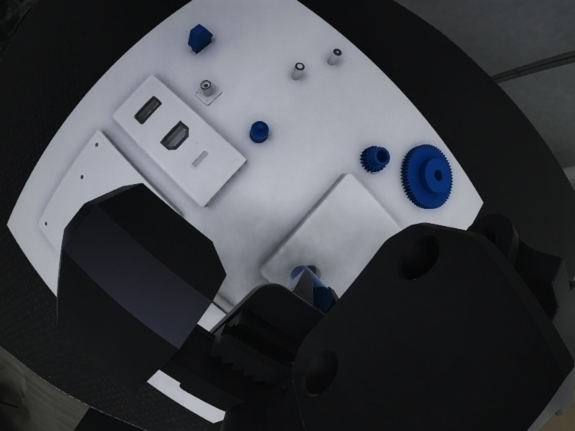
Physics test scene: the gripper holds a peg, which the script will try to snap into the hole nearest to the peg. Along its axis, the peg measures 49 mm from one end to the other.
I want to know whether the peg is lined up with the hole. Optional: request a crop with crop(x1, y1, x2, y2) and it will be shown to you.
crop(230, 230, 330, 330)
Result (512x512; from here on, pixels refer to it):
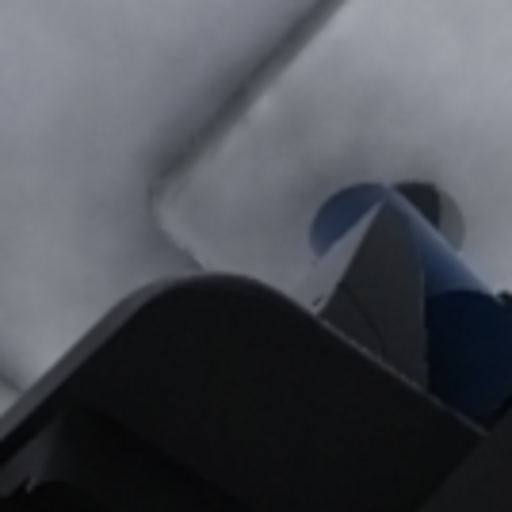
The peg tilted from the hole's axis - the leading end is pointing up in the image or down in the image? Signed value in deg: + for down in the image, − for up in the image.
-1
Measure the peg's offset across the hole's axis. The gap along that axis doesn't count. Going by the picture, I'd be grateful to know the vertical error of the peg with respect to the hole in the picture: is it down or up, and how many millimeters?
Up, 3.4 mm
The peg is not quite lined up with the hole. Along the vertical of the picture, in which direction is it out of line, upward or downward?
Upward
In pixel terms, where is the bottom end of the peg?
(364, 236)
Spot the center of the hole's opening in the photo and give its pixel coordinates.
(411, 235)
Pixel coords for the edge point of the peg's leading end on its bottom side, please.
(363, 289)
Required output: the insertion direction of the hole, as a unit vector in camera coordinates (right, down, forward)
[-0.16, -0.03, 0.99]
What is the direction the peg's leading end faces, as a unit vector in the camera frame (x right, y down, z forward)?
[-0.15, -0.05, 0.99]
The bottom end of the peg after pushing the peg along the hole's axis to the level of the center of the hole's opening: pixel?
(348, 217)
